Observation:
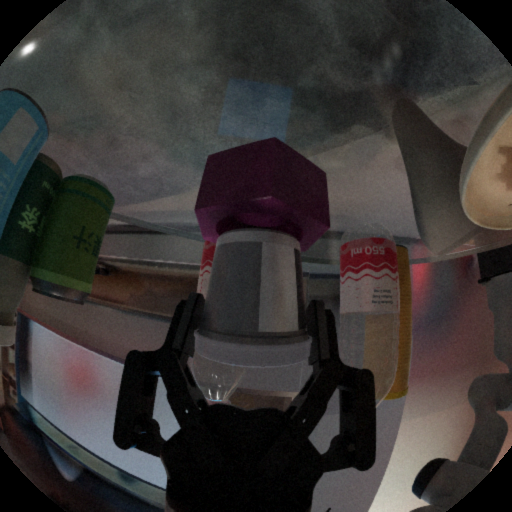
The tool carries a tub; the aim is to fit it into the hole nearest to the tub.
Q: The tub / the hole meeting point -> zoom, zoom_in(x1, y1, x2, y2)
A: zoom_in(60, 130, 320, 390)
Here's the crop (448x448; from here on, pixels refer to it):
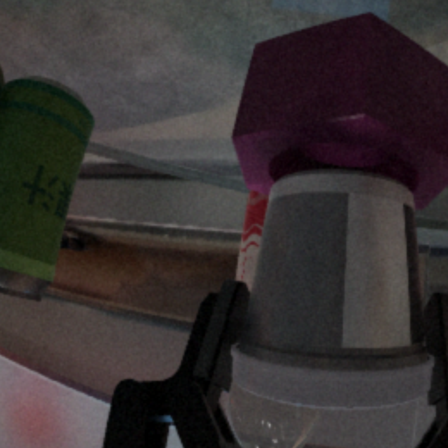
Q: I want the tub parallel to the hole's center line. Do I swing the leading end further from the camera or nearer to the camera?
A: further
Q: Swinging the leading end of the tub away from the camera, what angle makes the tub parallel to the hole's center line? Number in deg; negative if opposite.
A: +5
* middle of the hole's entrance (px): x=343, y=179
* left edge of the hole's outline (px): x=268, y=173
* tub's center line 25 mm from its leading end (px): x=338, y=259
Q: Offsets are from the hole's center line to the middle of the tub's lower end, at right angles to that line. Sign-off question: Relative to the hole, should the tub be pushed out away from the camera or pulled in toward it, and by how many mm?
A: Out away from the camera, 12 mm
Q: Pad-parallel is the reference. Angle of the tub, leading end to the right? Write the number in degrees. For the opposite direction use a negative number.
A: -1
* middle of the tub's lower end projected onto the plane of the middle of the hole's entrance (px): x=344, y=167
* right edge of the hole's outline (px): x=417, y=186
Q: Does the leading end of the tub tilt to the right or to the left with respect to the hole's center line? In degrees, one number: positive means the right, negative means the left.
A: -2
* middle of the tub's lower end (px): x=342, y=191
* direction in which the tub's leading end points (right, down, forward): [0.06, -0.98, 0.21]
